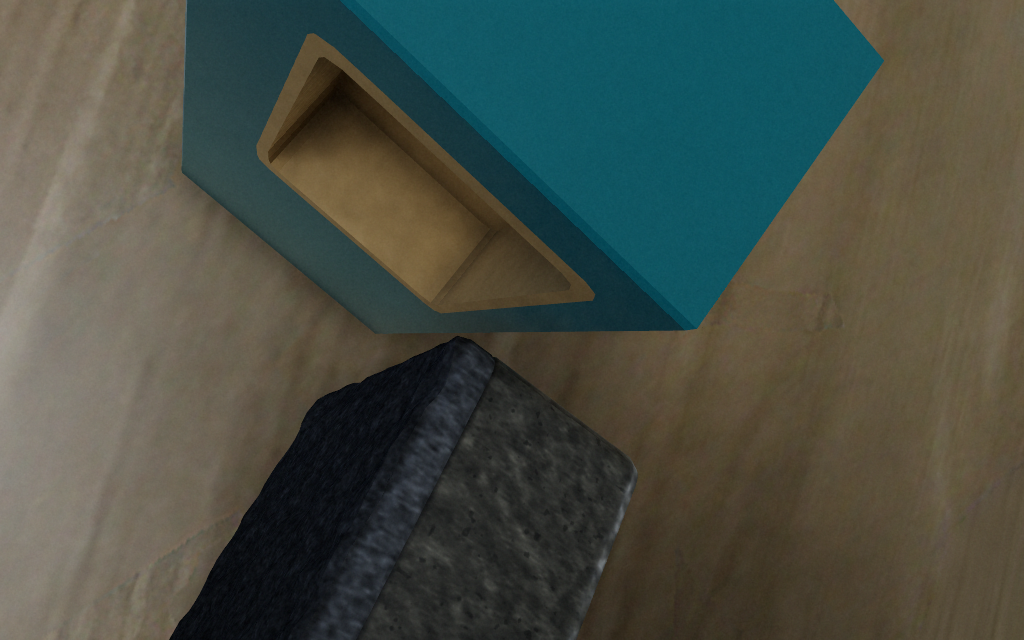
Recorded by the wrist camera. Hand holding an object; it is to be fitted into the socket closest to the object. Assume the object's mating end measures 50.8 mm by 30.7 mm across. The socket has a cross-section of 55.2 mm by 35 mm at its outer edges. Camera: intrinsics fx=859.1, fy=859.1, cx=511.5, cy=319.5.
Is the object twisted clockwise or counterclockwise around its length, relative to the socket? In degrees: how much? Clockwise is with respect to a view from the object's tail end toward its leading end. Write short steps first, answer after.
Across its leading end, its midline runs from (381, 362) to (539, 474)
Matched to the socket, that would run from (380, 363) to (541, 474)
So it's rolled about 1° clockwise
Answer: 1° clockwise
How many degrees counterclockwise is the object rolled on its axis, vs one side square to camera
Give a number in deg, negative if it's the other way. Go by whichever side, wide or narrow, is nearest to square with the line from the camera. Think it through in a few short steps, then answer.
Across its leading end, its midline runs from (381, 362) to (539, 474)
Square to the camera, that would run from (372, 373) to (555, 467)
So it's rolled about 22° clockwise
Answer: -22
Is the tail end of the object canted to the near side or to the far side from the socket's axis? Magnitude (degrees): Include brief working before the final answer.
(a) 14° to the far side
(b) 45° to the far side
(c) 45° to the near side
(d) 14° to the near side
If it were straight, the object would be seen about 83° from end-on
It's seen about 69° from end-on
Its tail end leans 83 - 69 = 14° to the near side, so its leading end points to the far side
Answer: d
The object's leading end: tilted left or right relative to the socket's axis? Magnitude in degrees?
8° left
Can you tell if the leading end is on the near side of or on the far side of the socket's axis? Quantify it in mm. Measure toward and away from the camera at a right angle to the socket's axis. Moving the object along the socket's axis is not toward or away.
13.9 mm to the far side
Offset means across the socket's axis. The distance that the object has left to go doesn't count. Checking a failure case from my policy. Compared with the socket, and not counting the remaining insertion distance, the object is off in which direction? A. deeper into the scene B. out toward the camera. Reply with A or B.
A
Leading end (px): (463, 420)
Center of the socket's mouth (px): (391, 212)
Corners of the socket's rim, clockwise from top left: (319, 48), (578, 289), (433, 305), (264, 159)
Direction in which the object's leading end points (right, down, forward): [0.40, -0.79, 0.47]
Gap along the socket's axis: 13.8 mm
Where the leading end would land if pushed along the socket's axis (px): (520, 346)
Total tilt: 17°
